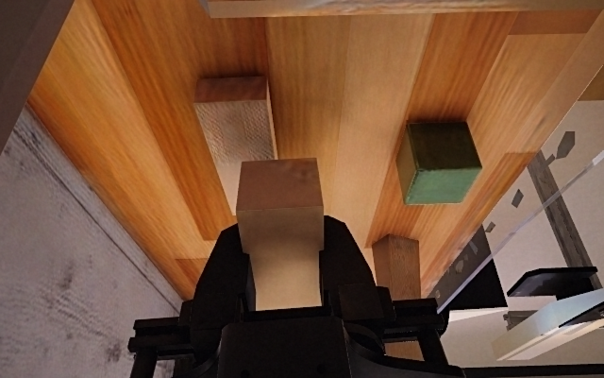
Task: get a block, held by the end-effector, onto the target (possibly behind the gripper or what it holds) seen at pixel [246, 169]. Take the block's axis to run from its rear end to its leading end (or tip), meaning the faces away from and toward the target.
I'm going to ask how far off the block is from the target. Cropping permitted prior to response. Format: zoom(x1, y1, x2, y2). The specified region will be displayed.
zoom(110, 0, 440, 330)
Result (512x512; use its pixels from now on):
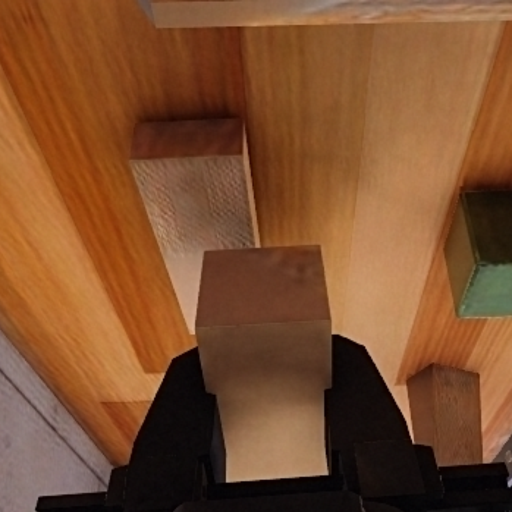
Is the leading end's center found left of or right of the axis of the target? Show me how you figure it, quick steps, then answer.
Leading end at [269, 337], target at [211, 263]
Gap along the axis ≈ 30.0 mm
Pushed straight on, it lands at [269, 251]
Its miss has a component of 57.5 px right
Scale that way ≈ 3.25 px/mm
Offset = 57.5 / 3.25 = 17.7 mm
Final answer: Right
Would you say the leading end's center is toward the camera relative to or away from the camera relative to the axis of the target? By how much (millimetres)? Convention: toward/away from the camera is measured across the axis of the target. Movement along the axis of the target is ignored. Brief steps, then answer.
Leading end at [269, 337], target at [211, 263]
Gap along the axis ≈ 30.0 mm
Pushed straight on, it lands at [269, 251]
Its miss has a component of 14.3 px toward the camera
Scale that way ≈ 1.92 px/mm
Offset = 14.3 / 1.92 = 7.4 mm
Final answer: Toward, 7.4 mm
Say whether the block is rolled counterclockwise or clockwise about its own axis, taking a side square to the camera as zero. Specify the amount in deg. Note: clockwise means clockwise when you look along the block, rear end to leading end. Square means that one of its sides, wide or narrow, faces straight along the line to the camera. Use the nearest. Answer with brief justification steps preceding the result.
Across its leading end, its midline runs from [217, 340] to [322, 334]
Square to the camera, that would run from [217, 338] to [322, 336]
So it's rolled about 3° counterclockwise
Final answer: Counterclockwise, 3 degrees
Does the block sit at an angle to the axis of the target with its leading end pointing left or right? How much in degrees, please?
0 degrees
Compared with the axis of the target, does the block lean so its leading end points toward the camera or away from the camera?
Away
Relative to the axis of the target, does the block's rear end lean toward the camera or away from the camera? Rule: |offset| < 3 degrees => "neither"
Toward
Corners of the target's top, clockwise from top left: [127, 160], [244, 155], [268, 333], [189, 336]
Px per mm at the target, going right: 3.2
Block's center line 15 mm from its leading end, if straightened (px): [270, 386]
